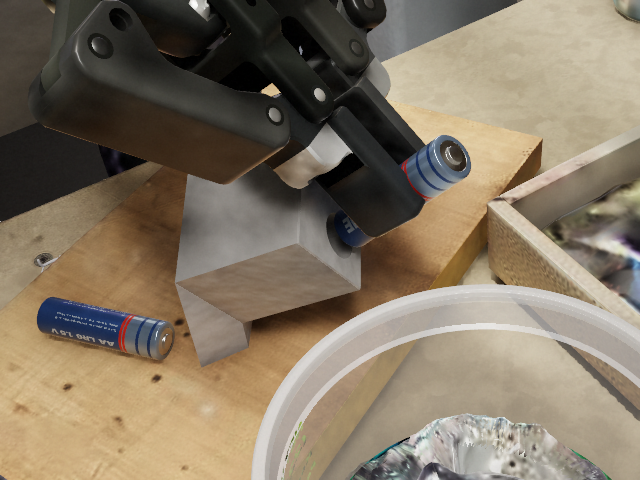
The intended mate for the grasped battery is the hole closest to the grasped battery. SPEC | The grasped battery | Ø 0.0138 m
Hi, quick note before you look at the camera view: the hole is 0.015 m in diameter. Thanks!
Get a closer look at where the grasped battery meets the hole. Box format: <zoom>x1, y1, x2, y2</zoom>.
<zoom>290, 90, 550, 350</zoom>
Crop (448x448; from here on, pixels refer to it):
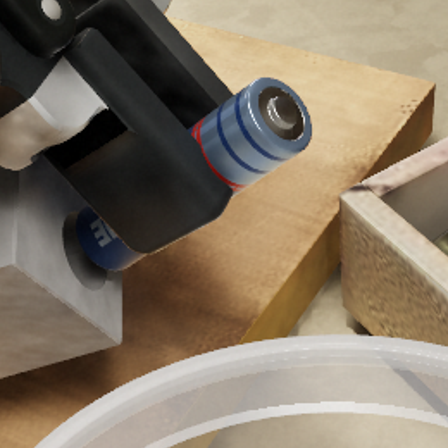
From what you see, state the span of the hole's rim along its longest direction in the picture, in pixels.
83
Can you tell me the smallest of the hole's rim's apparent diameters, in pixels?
39
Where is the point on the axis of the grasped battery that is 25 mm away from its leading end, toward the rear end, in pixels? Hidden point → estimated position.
(188, 178)
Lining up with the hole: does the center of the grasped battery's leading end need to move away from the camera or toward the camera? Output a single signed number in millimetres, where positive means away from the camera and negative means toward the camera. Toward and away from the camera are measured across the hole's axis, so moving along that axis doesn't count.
-4.4
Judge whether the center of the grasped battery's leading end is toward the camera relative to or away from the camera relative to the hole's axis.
away
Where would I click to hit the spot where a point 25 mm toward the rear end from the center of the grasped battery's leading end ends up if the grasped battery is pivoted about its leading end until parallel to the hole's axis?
(225, 198)
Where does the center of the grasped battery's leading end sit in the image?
(105, 237)
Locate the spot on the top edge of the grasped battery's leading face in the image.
(88, 204)
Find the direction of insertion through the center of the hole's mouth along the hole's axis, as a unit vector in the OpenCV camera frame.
[-0.83, 0.27, 0.49]
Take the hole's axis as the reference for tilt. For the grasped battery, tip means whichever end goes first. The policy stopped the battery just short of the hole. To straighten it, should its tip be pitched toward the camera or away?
Its tip should be pitched toward the camera.
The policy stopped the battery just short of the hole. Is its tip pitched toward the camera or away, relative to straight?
Its tip is pitched away from the camera.
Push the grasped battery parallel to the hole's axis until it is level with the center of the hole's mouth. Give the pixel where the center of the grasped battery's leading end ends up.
(94, 241)
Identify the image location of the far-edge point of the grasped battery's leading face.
(129, 227)
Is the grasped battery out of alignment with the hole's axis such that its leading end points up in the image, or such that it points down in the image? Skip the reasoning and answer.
down
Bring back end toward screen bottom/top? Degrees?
Toward screen bottom, 11.9°
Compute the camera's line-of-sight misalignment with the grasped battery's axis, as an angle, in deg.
44.8
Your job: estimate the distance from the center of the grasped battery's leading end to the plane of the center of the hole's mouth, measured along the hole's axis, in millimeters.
2.4
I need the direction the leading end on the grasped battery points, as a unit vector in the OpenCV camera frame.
[-0.55, 0.40, 0.73]
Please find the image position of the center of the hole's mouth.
(85, 251)
